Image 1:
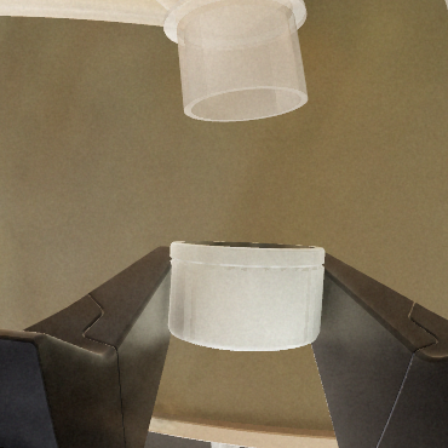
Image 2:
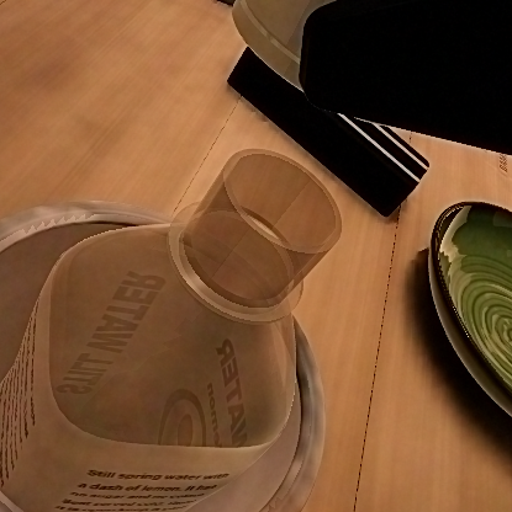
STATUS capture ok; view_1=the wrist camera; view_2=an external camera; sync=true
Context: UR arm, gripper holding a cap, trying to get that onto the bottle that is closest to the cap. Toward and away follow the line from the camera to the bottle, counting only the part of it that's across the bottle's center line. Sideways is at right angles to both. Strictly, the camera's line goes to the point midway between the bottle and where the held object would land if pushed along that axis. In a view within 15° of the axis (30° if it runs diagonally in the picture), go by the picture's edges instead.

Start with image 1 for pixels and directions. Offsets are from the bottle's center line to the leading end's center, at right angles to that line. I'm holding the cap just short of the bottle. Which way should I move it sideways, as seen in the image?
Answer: Right.
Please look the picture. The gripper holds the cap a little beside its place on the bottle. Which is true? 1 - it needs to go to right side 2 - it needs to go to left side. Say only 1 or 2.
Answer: 1
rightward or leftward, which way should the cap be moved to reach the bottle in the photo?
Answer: rightward
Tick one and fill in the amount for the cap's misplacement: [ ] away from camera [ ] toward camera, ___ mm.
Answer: Away from camera, 8 mm
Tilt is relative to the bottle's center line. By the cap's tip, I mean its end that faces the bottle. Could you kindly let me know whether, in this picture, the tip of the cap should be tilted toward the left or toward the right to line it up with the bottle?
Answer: The tip should be tilted toward the left.
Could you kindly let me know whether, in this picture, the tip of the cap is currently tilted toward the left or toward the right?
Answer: The tip is tilted toward the right.
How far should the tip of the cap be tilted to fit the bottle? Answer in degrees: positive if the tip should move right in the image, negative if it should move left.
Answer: -7°
